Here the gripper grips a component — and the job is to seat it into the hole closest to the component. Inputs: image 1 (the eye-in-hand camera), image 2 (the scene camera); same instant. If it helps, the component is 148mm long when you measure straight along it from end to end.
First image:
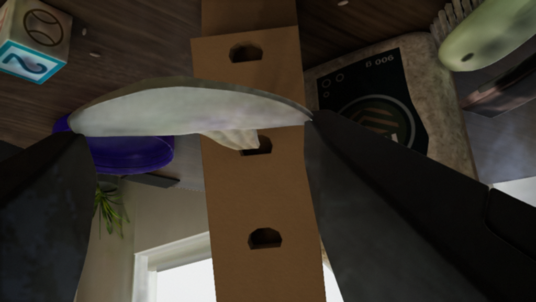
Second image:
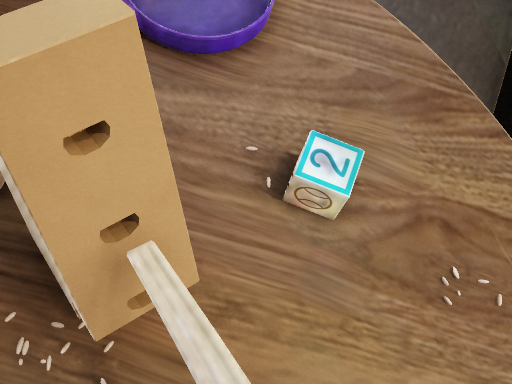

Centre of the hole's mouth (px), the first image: (254, 144)
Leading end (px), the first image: (247, 145)
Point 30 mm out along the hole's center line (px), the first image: (246, 143)
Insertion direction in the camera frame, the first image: [0.08, 0.01, 1.00]
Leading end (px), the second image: (140, 248)
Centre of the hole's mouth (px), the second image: (120, 230)
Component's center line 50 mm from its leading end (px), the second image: (211, 363)
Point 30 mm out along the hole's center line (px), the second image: (161, 286)
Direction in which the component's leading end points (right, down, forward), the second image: [-0.52, -0.60, 0.61]
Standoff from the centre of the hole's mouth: 12.3 mm
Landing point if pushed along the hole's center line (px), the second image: (124, 227)
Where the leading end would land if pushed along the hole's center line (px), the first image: (251, 145)

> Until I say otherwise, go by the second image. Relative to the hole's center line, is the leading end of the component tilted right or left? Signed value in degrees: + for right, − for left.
3

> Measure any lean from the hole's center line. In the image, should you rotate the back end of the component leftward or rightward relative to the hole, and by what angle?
Rightward, 3°

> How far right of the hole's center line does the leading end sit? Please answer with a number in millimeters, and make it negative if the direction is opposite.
1.7

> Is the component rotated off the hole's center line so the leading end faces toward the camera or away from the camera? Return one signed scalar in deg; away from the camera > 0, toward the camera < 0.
-1

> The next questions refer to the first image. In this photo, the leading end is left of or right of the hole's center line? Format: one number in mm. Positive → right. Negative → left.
-1.6

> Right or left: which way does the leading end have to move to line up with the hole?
Right
